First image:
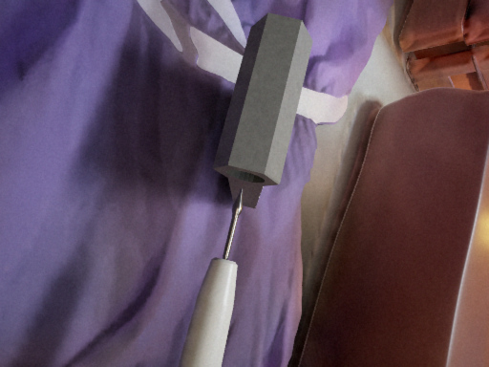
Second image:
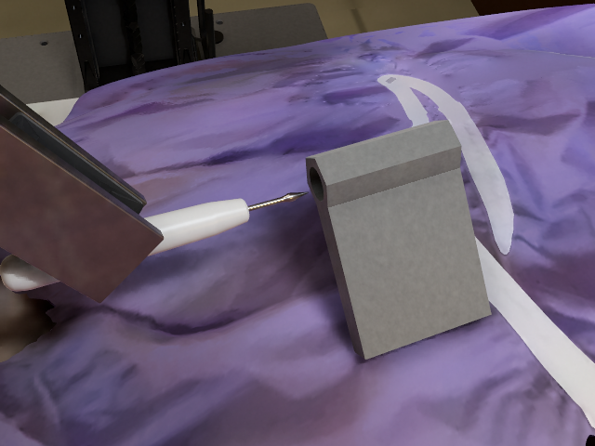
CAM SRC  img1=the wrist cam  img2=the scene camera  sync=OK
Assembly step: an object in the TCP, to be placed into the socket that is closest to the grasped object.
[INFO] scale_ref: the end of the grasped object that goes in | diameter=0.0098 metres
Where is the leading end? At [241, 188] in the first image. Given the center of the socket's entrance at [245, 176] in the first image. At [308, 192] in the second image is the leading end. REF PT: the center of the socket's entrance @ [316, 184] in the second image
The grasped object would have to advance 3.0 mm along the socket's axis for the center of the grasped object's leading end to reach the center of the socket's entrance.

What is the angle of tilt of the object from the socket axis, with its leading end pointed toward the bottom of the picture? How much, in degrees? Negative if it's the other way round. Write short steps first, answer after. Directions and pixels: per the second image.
Leading end at [308, 192]
50 mm back along its center line: [142, 237]
If it were straight, that would be at [143, 241]
The difference has a component of 3.3 px toward the top of the picture
At about 3.59 px/mm, that's 3.3 / 3.59 = 0.9 mm
Its tail end leans asin(0.9 / 50) = 1° that way, so its leading end points toward the bottom of the picture
Answer: 1
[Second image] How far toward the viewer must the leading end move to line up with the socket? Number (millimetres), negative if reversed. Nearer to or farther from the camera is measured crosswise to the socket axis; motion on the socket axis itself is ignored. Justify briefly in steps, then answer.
The second image: leading end at [308, 192], socket at [316, 184]
The first image: leading end at [241, 188], socket at [245, 176]
Let g be the gap along the axis, d the offset away from the second image's camera, and s the offset downward in the second image
s ≈ 1.6 mm
In the second image it looks 3.0 mm out along the axis: 0.96 g + 0.29 d = 3.0
In the first image it looks -0.2 mm across the axis (right is positive): -0.98 d + 0.18 s = -0.2
Solving: g = 3.0 mm, d = 0.5 mm
Answer: 0.5
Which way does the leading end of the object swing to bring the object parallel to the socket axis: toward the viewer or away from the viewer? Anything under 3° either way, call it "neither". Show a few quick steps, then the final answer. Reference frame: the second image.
If it were straight, the object would be seen about 74° from end-on
It's seen about 73° from end-on
Its tail end leans 74 - 73 = 1° toward the viewer, so its leading end points away from the viewer
Answer: neither
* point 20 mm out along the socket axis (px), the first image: [227, 250]
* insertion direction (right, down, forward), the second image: [0.92, -0.28, 0.26]
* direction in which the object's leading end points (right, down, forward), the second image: [0.92, -0.26, 0.28]
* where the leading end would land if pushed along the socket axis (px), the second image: [317, 189]
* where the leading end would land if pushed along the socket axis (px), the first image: [244, 177]
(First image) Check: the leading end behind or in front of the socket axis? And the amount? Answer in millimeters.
1.7 mm behind
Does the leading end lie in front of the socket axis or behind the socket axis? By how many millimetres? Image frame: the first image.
1.7 mm behind
